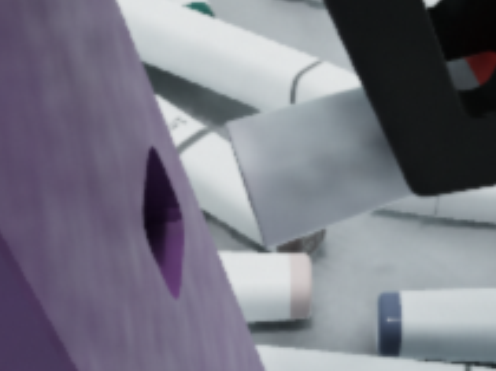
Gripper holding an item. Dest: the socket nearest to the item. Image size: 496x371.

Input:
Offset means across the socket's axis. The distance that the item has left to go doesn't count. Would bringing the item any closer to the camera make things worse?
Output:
No
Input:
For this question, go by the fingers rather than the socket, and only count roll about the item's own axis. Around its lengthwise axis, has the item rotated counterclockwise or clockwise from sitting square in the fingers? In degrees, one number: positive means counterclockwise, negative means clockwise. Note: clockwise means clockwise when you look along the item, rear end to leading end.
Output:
+6
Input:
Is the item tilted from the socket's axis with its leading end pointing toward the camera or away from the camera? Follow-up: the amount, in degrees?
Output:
Toward, 12°
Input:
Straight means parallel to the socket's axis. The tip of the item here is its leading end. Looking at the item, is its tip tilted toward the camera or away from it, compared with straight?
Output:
toward
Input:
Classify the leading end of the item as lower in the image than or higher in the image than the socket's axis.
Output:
Higher
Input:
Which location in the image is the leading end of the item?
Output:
x=244, y=186
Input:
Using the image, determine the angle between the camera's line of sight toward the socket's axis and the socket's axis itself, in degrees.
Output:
75°
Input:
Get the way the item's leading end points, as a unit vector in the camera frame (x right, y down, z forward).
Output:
[-0.94, 0.31, -0.14]
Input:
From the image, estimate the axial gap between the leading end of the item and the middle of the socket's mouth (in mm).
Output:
10.4 mm
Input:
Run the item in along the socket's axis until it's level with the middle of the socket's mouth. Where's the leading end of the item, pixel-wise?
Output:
x=167, y=199
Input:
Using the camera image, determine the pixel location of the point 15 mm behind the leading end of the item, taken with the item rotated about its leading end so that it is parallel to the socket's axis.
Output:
x=357, y=168
